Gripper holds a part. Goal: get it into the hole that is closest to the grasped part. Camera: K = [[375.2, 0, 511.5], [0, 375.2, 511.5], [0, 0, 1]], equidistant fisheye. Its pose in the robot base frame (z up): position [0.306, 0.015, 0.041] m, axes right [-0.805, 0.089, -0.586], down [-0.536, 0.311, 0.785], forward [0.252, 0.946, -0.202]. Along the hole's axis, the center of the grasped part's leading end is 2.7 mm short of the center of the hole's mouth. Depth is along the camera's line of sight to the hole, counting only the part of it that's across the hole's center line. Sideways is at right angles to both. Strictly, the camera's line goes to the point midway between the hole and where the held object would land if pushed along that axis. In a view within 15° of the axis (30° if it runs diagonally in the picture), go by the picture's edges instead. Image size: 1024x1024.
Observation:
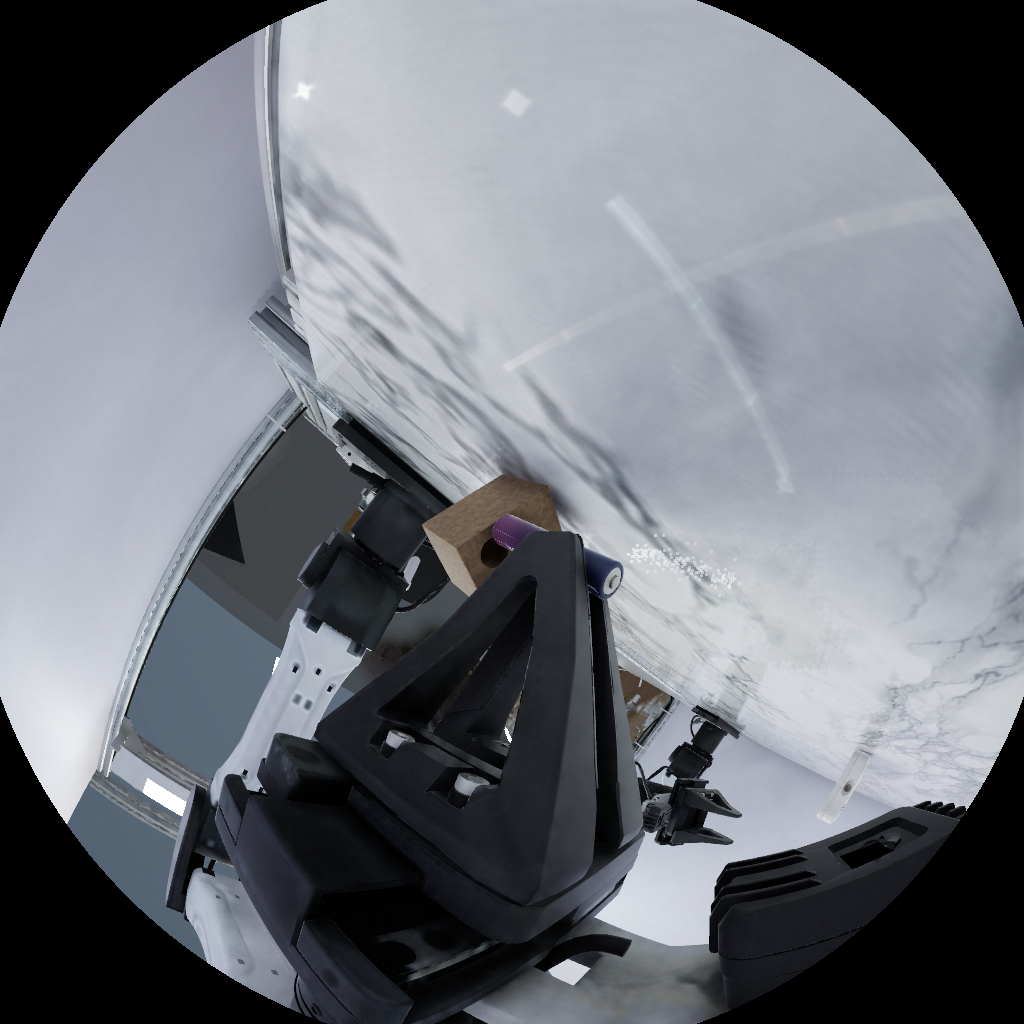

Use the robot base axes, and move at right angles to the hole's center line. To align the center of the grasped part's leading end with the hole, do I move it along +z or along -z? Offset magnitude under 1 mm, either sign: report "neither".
+z
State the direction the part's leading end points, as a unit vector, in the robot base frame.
[0.84, 0.55, 0.01]
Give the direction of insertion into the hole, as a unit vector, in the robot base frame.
[0.77, 0.64, 0.00]
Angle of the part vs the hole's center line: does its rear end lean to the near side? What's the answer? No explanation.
No
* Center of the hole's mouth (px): (494, 552)
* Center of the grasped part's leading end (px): (503, 528)
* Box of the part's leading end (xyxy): [491, 513, 516, 543]
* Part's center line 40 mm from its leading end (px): (602, 576)
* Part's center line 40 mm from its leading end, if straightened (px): (594, 570)
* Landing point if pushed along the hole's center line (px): (499, 526)
